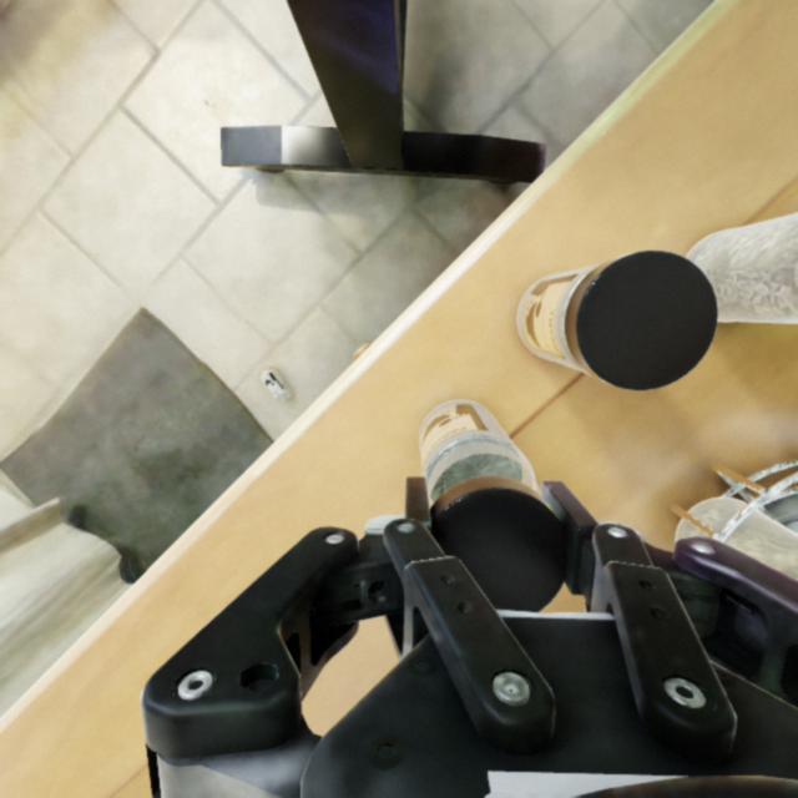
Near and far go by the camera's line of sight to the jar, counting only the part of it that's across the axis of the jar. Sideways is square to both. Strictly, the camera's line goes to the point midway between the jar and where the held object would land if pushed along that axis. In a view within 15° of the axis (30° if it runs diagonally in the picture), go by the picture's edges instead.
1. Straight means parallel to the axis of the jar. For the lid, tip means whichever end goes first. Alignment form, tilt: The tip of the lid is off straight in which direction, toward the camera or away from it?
The tip is off straight by 2° away from the camera.
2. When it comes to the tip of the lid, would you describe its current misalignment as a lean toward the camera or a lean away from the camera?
Away
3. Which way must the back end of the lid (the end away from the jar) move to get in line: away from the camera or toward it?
Away from the camera
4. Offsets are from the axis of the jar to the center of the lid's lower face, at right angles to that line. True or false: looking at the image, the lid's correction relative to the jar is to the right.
True
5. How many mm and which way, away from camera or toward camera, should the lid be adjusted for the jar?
5.4 mm toward the camera.
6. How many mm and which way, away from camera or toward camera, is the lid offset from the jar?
5.4 mm away from the camera.
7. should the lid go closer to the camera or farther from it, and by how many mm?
closer to the camera, 5.4 mm
